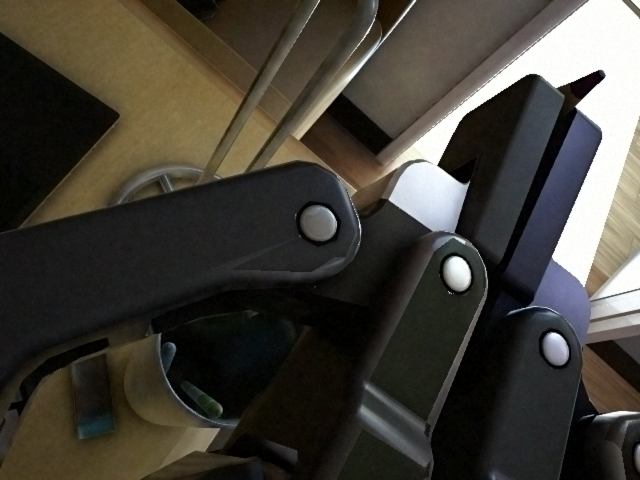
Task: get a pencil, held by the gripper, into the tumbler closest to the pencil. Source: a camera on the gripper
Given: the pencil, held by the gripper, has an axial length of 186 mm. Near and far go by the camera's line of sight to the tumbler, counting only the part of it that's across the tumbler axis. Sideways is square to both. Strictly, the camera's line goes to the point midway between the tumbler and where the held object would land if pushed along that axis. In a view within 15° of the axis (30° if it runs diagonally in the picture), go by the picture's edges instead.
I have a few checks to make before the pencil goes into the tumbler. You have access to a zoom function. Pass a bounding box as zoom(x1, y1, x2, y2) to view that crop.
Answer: zoom(0, 120, 360, 480)
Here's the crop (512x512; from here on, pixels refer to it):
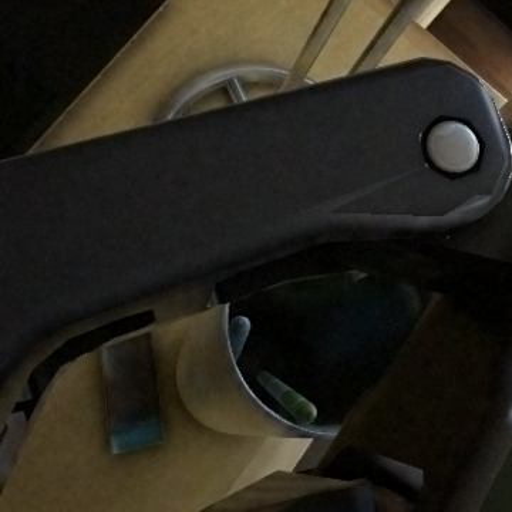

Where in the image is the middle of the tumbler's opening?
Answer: (339, 317)

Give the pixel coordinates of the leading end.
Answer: (351, 272)

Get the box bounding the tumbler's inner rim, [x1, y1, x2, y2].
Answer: [229, 213, 437, 431]

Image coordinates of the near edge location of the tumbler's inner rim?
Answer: (241, 377)

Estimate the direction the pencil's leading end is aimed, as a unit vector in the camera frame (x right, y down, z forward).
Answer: [-0.42, 0.32, 0.85]

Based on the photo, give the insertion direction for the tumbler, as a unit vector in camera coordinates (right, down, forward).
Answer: [-0.42, 0.32, 0.85]

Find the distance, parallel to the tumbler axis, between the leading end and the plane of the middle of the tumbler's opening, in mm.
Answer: 23.6 mm

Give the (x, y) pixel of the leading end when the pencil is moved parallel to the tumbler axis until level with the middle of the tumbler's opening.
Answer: (330, 286)
